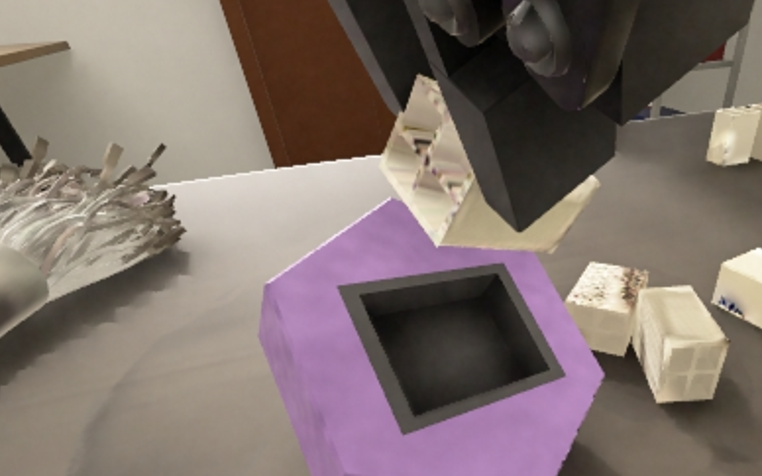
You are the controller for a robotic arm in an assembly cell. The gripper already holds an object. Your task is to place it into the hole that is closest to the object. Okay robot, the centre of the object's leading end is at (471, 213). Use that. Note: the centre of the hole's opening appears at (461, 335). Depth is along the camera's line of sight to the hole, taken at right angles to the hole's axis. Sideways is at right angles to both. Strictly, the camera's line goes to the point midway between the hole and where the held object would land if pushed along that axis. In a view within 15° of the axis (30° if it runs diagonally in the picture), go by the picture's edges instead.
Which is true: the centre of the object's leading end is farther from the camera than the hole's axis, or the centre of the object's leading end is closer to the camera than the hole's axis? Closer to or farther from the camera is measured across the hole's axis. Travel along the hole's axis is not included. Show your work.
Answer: Leading end at (471, 213), hole at (461, 335)
Gap along the axis ≈ 16.8 mm
Pushed straight in, it lands at (434, 278)
Its miss has a component of 32.1 px farther from the camera
Scale that way ≈ 4.27 px/mm
Offset = 32.1 / 4.27 = 7.5 mm
So: farther

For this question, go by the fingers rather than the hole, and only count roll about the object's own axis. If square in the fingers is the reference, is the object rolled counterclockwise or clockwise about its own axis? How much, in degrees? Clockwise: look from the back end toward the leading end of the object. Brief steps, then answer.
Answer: Across its leading end, its midline runs from (443, 179) to (501, 251)
Square in the fingers, that would run from (442, 179) to (502, 251)
So it's rolled about 1° clockwise
So: 1° clockwise

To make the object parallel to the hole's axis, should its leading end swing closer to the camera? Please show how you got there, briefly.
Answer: Leading end at (471, 213)
10 mm back along its center line: (503, 155)
If it were straight, that would be at (500, 163)
The difference has a component of 10.5 px farther from the camera
At about 4.0 px/mm, that's 10.5 / 4.0 = 2.6 mm
Its back end leans asin(2.6 / 10) = 15° that way, so its leading end points closer to the camera
So: no

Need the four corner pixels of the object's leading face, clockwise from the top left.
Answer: (378, 166), (495, 189), (551, 254), (437, 247)

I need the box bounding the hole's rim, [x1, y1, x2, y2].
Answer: [358, 273, 550, 416]
